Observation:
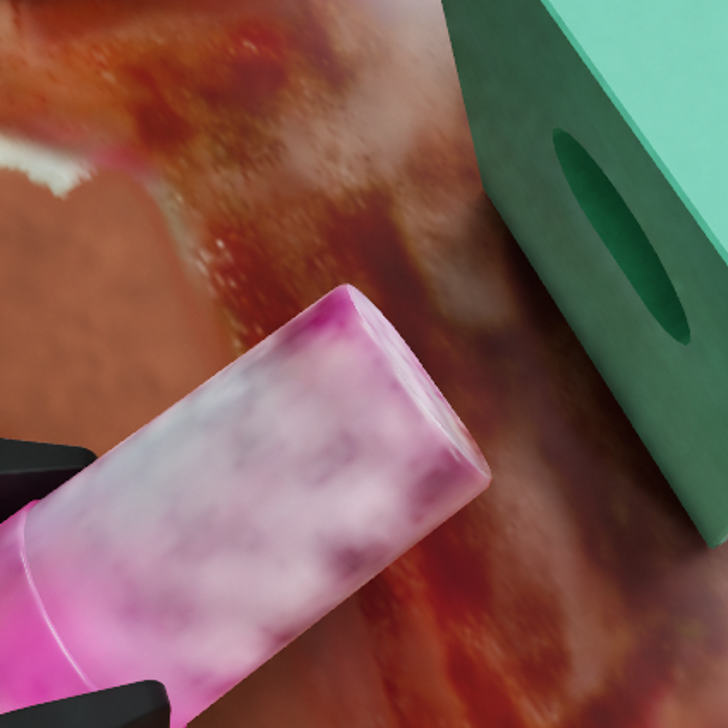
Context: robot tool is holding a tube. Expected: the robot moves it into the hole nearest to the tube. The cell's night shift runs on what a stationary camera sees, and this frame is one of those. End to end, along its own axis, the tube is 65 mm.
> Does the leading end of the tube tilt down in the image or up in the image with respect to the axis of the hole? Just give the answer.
Up
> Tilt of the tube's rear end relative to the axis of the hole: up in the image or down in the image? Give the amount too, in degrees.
Down, 8.8°
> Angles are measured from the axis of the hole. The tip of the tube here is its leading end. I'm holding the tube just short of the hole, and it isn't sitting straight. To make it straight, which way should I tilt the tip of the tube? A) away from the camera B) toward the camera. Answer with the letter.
A
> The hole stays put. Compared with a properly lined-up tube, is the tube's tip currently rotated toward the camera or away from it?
The tip is rotated 7.9° toward the camera.
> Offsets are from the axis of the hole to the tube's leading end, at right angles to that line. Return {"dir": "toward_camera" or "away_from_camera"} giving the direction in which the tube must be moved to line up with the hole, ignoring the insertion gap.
{"dir": "toward_camera"}
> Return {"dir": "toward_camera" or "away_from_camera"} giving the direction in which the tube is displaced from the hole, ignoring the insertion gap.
{"dir": "away_from_camera"}
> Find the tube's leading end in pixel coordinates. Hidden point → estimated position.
(417, 376)
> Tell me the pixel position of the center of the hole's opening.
(618, 231)
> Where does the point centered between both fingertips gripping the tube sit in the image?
(128, 586)
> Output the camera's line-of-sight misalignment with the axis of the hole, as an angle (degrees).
75.8°
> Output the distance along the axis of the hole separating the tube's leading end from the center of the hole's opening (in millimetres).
33 mm
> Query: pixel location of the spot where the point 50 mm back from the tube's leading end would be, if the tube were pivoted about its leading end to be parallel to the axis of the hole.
(46, 579)
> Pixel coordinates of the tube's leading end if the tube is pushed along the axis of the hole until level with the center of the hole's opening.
(623, 264)
